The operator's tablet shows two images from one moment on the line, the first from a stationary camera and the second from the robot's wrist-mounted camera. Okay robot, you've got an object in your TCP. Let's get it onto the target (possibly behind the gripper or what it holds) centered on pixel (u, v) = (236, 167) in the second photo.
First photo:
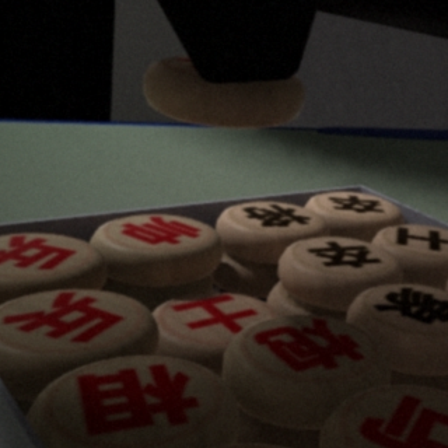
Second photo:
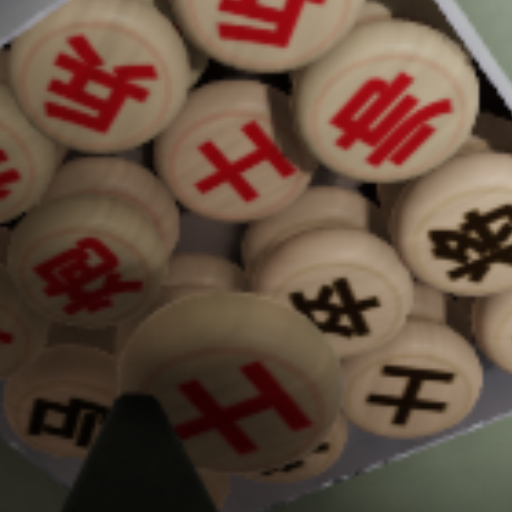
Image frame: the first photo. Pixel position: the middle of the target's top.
[218, 315]
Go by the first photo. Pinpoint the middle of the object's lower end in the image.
[224, 113]
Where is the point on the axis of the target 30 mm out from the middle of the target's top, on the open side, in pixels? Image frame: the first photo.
[230, 164]
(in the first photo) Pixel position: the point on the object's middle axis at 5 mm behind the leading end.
[226, 85]
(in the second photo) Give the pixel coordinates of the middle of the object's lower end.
[228, 358]
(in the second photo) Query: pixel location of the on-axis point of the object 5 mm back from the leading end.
[229, 391]
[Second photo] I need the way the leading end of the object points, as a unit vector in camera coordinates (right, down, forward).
[0.08, -0.51, 0.86]
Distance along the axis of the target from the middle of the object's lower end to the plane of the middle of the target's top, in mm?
39.6 mm
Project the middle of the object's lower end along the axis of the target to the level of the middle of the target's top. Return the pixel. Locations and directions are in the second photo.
[220, 160]
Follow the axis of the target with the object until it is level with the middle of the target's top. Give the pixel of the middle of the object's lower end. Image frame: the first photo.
[208, 321]
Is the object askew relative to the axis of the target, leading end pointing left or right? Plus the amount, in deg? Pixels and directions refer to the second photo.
1.2° right
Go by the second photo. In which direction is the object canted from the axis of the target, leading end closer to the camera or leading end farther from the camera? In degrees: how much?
0.5° farther
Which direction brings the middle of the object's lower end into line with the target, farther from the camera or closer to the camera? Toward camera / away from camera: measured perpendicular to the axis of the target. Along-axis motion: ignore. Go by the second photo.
farther
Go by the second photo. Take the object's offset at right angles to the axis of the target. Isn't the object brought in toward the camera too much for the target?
Yes
